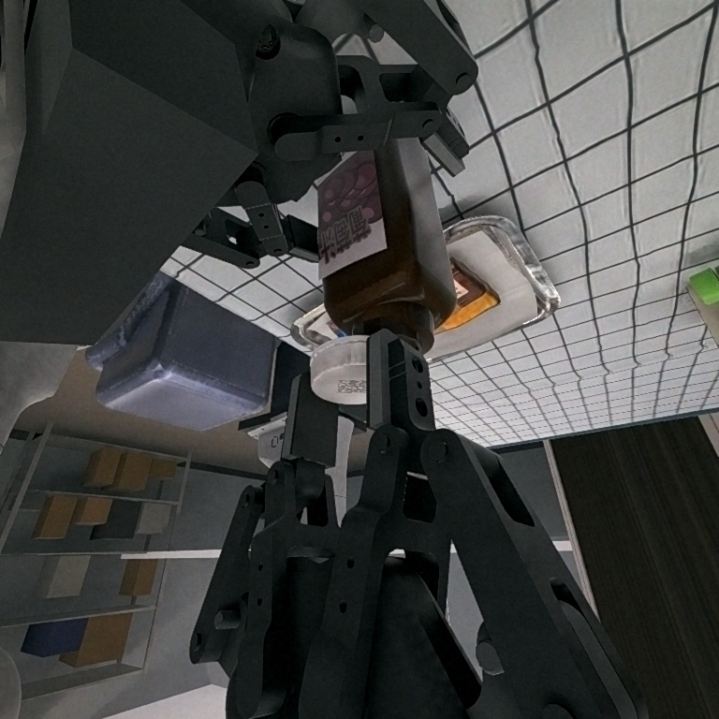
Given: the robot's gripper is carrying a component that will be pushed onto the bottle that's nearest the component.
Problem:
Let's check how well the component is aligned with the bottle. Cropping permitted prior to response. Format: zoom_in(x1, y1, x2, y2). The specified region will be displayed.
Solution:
zoom_in(230, 200, 450, 420)
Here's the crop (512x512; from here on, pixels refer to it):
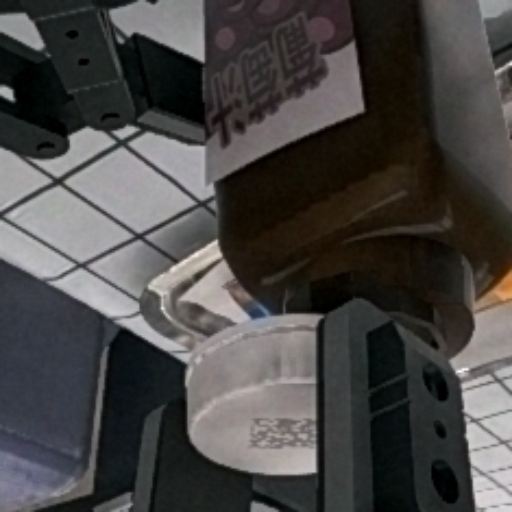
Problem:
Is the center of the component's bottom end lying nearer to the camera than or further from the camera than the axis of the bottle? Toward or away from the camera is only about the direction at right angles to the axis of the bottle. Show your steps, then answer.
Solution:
Leading end at (293, 371), bottle at (363, 354)
Gap along the axis ≈ 10.1 mm
Pushed straight on, it lands at (292, 324)
Its miss has a component of 32.3 px nearer to the camera
Scale that way ≈ 2.61 px/mm
Offset = 32.3 / 2.61 = 12.4 mm
Final answer: Nearer
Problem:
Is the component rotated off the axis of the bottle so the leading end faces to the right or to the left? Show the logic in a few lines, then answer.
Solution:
Leading end at (293, 371)
10 mm back along its center line: (295, 420)
If it were straight, that would be at (293, 421)
The difference has a component of 1.9 px to the right
At about 5.64 px/mm, that's 1.9 / 5.64 = 0.3 mm
Its back end leans asin(0.3 / 10) = 2° that way, so its leading end points to the left
Final answer: Left
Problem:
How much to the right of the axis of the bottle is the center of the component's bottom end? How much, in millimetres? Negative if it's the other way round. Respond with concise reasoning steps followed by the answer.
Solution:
Leading end at (293, 371), bottle at (363, 354)
Gap along the axis ≈ 10.1 mm
Pushed straight on, it lands at (292, 324)
Its miss has a component of 70.1 px to the left
Scale that way ≈ 5.13 px/mm
Offset = 70.1 / 5.13 = 13.7 mm
Final answer: -13.7
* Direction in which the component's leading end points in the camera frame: [-0.05, -0.87, 0.49]
